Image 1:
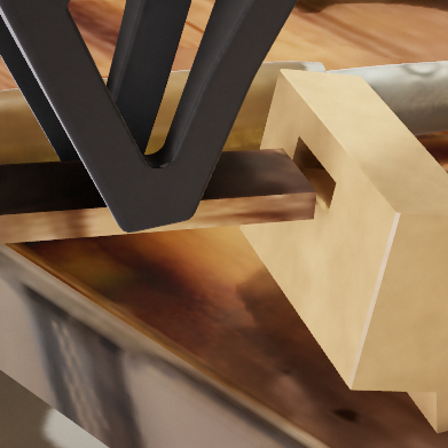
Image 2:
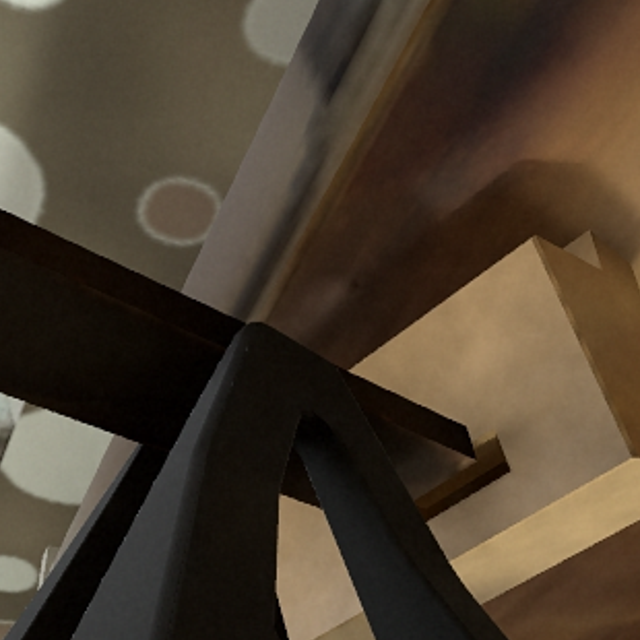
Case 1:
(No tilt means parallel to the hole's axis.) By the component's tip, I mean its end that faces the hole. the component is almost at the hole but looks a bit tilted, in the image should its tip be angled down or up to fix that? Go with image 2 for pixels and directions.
its tip should be angled up.

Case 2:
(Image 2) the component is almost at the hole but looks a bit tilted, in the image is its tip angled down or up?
its tip is angled down.

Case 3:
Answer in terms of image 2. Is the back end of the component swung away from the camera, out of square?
Yes

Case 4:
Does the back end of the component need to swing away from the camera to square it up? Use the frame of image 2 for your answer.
No

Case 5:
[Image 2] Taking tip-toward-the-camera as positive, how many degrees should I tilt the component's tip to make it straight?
-5.8 degrees

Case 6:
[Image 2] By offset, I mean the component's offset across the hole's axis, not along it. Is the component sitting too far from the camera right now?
Yes
